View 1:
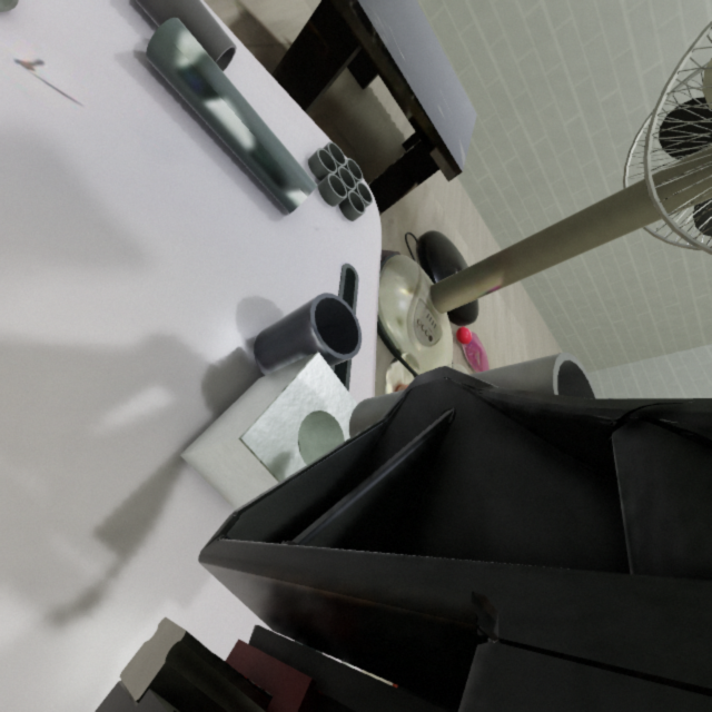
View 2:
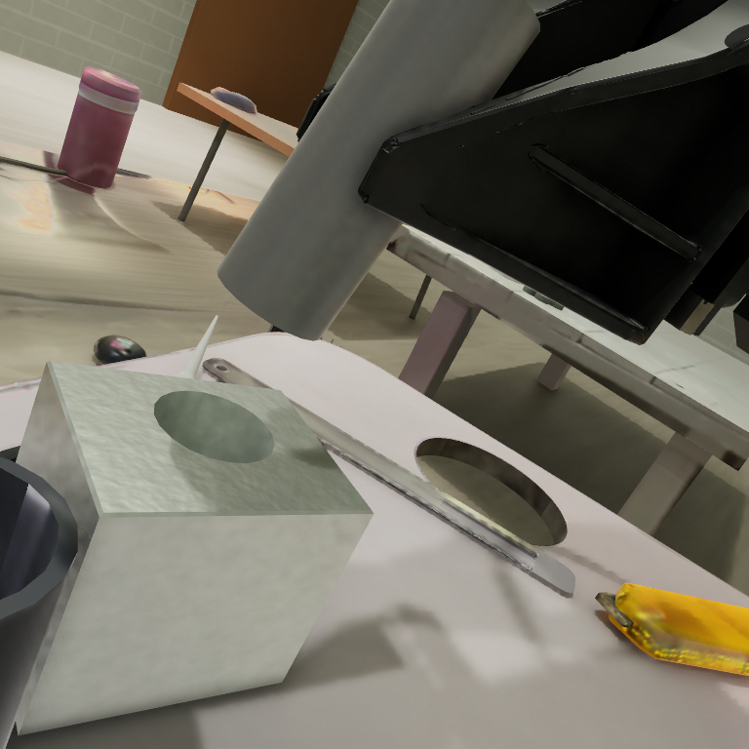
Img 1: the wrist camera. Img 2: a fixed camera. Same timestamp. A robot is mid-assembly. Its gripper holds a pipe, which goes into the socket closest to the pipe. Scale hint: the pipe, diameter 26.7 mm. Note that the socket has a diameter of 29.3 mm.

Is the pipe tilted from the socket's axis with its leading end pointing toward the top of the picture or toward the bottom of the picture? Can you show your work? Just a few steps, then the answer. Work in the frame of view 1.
Leading end at (375,430)
10 mm back along its center line: (391,428)
If it were straight, that would be at (394,426)
The difference has a component of 1.5 px toward the bottom of the picture
At about 2.63 px/mm, that's 1.5 / 2.63 = 0.6 mm
Its rear end leans asin(0.6 / 10) = 3° that way, so its leading end points toward the top of the picture
Answer: Up
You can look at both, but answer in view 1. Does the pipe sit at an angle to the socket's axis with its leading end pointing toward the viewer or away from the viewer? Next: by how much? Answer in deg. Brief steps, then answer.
Leading end at (375,430)
10 mm back along its center line: (391,428)
If it were straight, that would be at (394,426)
The difference has a component of 2.7 px toward the viewer
At about 1.5 px/mm, that's 2.7 / 1.5 = 1.8 mm
Its rear end leans asin(1.8 / 10) = 10° that way, so its leading end points away from the viewer
Answer: 10° away
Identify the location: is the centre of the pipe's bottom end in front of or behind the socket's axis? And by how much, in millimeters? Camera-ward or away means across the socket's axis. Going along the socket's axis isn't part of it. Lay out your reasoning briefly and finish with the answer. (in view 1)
View 1: leading end at (375,430), socket at (322,441)
View 2: leading end at (270,303), socket at (216,425)
Let g be the gap along the axis, d the offset away from view 1's camera, and s the offset downward in view 1
s ≈ 0.0 mm
In view 1 it looks 21.8 mm out along the axis: 0.67 g + 0.74 d = 21.8
In view 2 it looks 0.6 mm across the axis (right is positive): -1.0 d + 0.09 s = 0.6
Solving: g = 33.2 mm, d = -0.6 mm
Answer: 0.6 mm in front
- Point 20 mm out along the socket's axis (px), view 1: (353,434)
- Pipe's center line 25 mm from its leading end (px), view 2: (334,208)
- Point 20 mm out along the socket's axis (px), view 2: (246,352)
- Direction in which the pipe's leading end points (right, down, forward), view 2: [-0.58, 0.77, 0.26]
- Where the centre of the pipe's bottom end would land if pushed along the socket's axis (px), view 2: (218,426)
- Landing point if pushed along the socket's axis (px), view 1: (321,441)
